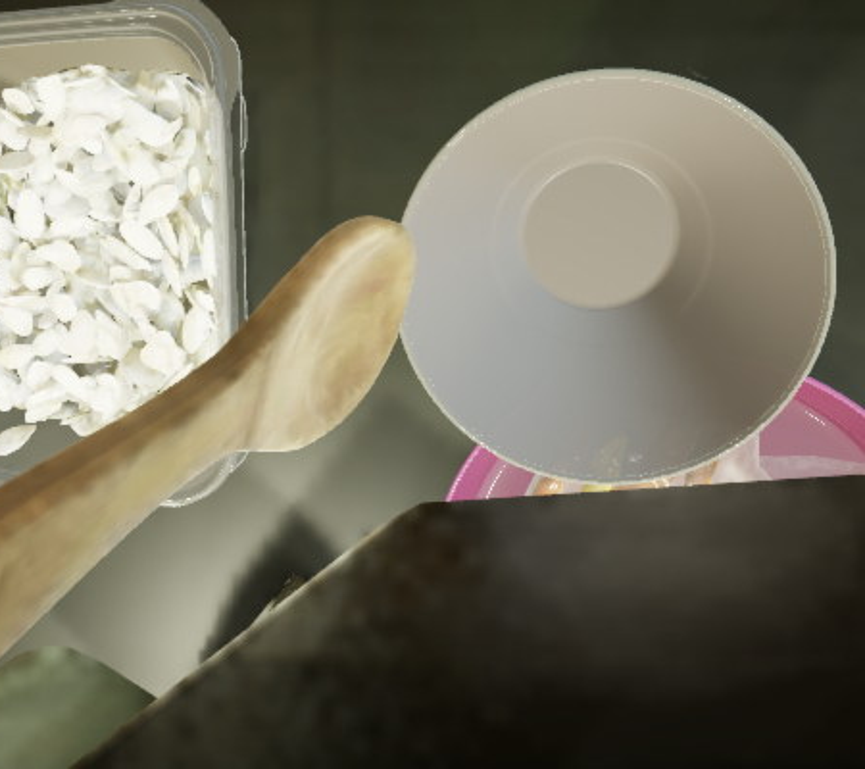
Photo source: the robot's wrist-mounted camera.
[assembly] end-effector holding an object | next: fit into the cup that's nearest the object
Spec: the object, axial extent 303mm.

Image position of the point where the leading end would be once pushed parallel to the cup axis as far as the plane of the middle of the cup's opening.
(401, 295)

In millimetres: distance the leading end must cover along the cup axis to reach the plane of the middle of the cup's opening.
Hard to tell when looking along the axis: about 0 to 19 mm. A side view would settle it.

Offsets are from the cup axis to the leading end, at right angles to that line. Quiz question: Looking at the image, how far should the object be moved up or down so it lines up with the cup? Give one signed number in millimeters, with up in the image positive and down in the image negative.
+4.4 mm

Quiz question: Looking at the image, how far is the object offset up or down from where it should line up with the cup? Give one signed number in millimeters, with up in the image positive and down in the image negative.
-4.4 mm

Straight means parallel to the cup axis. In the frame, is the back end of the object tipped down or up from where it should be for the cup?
down

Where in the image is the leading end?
(395, 299)

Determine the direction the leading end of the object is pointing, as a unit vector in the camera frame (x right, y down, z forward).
[0.35, -0.26, 0.90]

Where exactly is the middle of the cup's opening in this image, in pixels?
(602, 284)

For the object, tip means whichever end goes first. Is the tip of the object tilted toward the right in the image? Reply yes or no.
yes

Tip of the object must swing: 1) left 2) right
1

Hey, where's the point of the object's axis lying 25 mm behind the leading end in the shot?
(369, 321)
